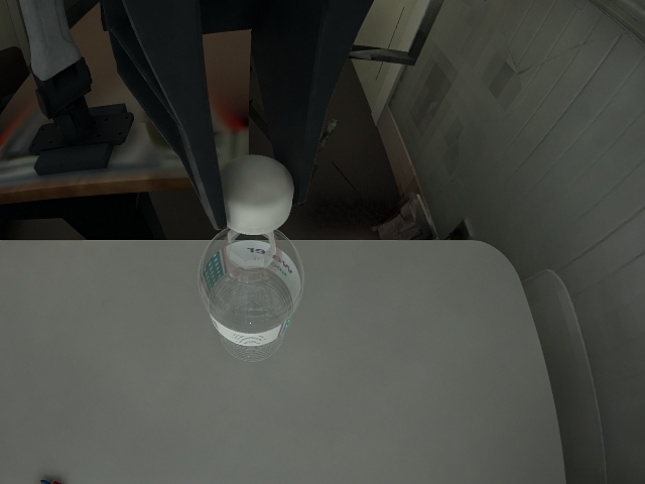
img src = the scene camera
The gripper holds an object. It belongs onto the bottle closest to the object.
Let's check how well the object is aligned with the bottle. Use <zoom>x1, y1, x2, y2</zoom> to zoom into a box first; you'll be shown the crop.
<zoom>170, 130, 330, 290</zoom>
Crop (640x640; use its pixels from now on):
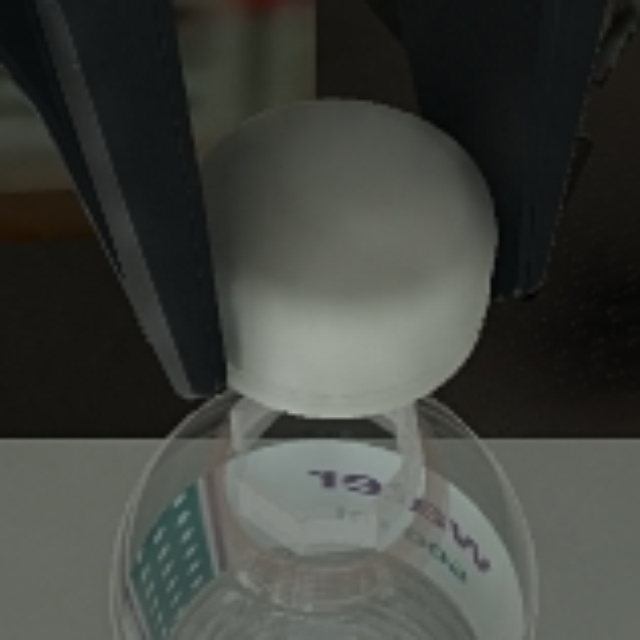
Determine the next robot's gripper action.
Move the object 3 mm away from the camera. Then guide it straight on.
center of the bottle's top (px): (324, 434)
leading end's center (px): (333, 288)
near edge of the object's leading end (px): (329, 419)
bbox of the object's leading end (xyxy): [180, 176, 485, 419]
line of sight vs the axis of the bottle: 30 deg
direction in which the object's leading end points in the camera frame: [-0.22, 0.51, 0.83]
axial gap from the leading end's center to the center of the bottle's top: 33 mm
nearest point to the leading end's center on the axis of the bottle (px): (330, 259)
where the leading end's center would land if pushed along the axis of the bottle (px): (327, 459)
